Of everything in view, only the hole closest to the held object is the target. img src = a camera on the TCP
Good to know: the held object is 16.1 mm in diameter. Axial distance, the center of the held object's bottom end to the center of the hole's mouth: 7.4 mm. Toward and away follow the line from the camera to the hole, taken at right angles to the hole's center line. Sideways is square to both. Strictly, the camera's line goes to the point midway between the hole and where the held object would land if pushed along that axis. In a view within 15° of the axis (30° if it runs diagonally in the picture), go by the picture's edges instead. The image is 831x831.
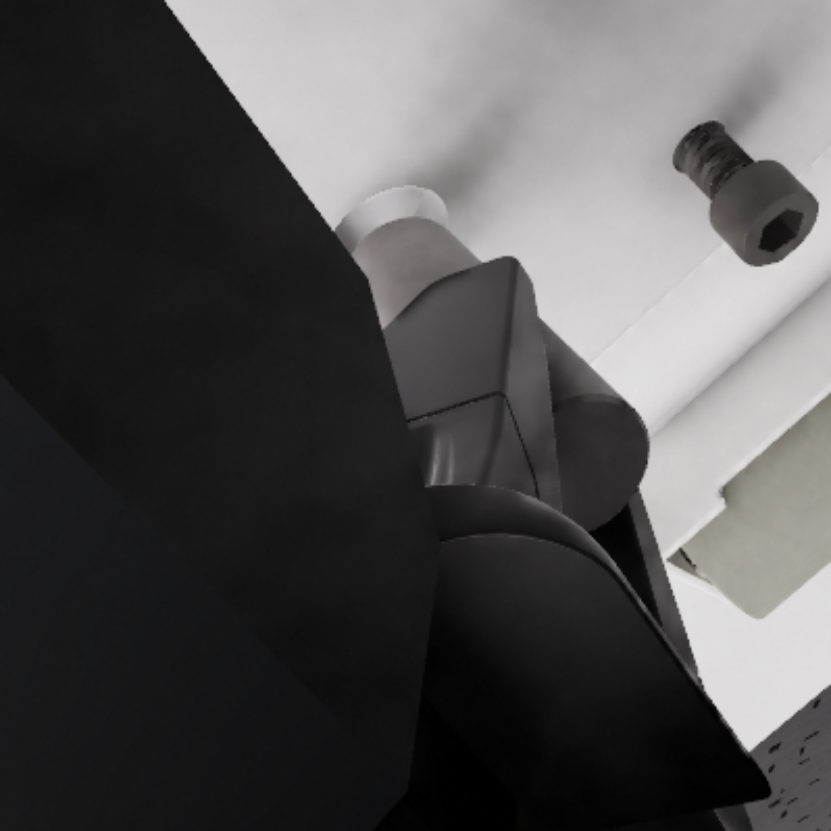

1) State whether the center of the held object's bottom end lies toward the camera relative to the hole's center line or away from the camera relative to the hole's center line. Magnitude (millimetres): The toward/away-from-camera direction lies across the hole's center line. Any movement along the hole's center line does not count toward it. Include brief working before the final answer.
Leading end at (403, 275), hole at (388, 240)
Gap along the axis ≈ 7.4 mm
Pushed straight in, it lands at (378, 238)
Its miss has a component of 6.9 px toward the camera
Scale that way ≈ 5.08 px/mm
Offset = 6.9 / 5.08 = 1.4 mm
So: 1.4 mm toward

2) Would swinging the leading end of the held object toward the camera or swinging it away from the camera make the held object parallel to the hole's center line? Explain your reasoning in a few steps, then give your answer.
If it were straight, the held object would be seen about 51° from end-on
It's seen about 31° from end-on
Its tail end leans 51 - 31 = 20° toward the camera, so its leading end points away from the camera
So: Toward

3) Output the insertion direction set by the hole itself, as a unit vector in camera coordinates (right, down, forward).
[-0.47, -0.64, 0.61]

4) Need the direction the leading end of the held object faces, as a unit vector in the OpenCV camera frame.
[-0.39, -0.38, 0.84]
